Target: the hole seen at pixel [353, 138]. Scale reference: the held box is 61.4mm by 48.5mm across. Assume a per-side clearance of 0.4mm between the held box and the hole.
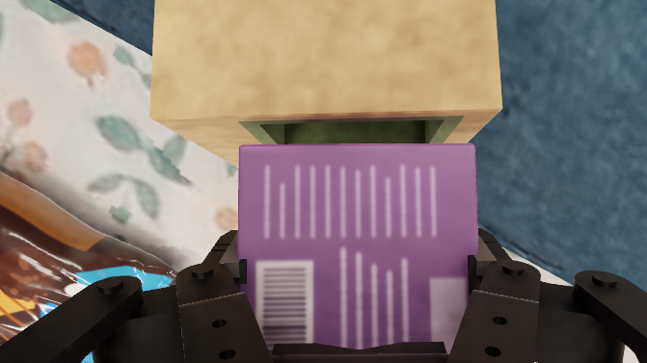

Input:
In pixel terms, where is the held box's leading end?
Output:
[355, 154]

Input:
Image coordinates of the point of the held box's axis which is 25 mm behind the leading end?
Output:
[356, 235]

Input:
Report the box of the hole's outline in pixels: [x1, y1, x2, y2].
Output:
[258, 119, 444, 151]

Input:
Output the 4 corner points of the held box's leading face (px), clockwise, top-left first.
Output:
[238, 144], [475, 142], [438, 161], [269, 163]

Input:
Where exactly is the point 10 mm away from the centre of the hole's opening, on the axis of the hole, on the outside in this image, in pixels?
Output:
[353, 163]

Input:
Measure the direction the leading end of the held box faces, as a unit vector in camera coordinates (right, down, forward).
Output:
[-0.01, -1.00, 0.09]

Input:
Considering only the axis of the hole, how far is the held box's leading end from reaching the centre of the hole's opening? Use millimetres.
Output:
12.9 mm

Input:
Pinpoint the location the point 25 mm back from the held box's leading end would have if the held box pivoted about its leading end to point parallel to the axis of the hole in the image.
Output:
[357, 235]

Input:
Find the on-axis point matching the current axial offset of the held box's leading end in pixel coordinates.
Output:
[354, 170]

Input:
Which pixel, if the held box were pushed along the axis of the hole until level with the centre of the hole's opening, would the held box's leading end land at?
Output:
[354, 114]

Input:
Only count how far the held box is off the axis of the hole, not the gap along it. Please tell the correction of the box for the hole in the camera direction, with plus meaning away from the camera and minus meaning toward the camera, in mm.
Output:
+34.6 mm

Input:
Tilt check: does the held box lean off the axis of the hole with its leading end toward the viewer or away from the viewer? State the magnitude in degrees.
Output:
Toward, 4°

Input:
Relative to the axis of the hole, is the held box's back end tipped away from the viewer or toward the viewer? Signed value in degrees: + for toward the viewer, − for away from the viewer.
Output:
-4

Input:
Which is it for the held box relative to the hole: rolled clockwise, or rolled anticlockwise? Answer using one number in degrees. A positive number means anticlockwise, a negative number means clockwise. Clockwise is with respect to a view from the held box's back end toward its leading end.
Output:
-2

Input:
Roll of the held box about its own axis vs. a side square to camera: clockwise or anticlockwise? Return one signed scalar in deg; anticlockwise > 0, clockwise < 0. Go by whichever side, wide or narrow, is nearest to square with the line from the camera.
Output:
-1
